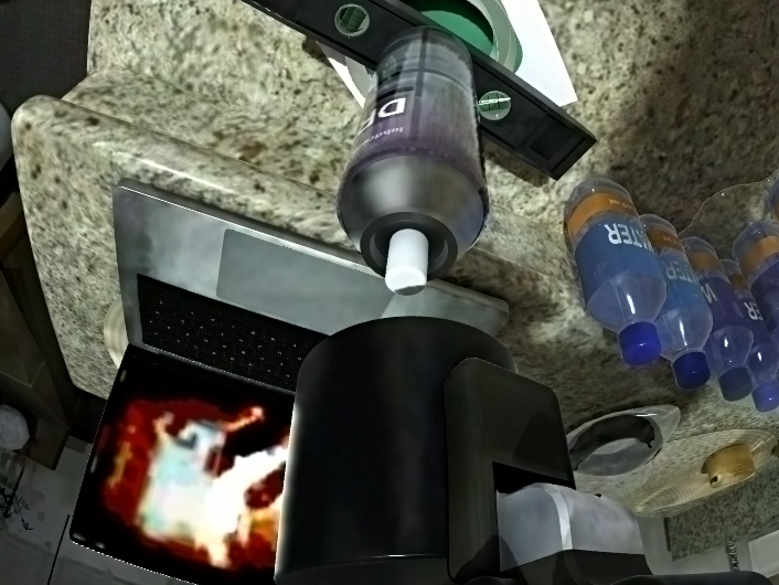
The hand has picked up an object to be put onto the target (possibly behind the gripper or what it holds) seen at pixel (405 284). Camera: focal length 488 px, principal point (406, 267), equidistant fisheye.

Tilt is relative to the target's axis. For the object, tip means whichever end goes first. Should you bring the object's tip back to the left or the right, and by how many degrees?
The right, 5°

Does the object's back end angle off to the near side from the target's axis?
Yes

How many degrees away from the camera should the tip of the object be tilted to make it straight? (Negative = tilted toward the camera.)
-5°

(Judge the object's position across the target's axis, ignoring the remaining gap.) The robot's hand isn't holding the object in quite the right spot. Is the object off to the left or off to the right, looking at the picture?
It's off to the right.

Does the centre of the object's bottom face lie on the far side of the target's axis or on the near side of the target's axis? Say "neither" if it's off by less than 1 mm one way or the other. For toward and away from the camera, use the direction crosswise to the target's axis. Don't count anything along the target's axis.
Near side

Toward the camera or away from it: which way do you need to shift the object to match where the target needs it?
Away

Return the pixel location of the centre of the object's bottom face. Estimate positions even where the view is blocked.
(408, 391)

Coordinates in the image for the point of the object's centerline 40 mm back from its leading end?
(414, 558)

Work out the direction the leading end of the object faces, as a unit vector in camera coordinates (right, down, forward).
[-0.03, -0.65, 0.76]

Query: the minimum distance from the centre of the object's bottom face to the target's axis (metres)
0.0045 m
